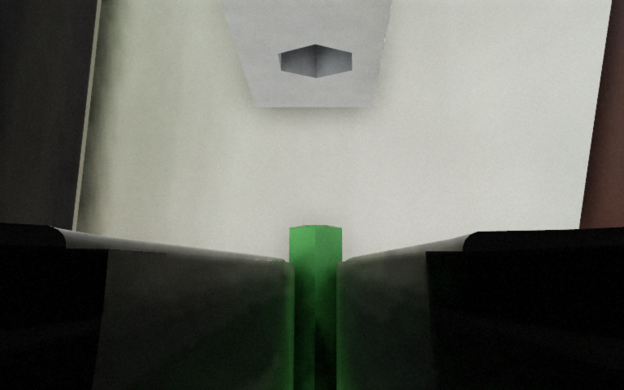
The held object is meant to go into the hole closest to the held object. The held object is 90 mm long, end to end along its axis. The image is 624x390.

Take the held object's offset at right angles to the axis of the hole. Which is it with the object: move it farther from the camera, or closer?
Move it closer to the camera, 1.7 mm.
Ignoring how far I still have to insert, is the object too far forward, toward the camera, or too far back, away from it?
It's too far back.
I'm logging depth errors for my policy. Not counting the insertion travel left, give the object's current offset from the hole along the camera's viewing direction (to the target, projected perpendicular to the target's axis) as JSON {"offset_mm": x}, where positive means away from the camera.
{"offset_mm": 1.7}
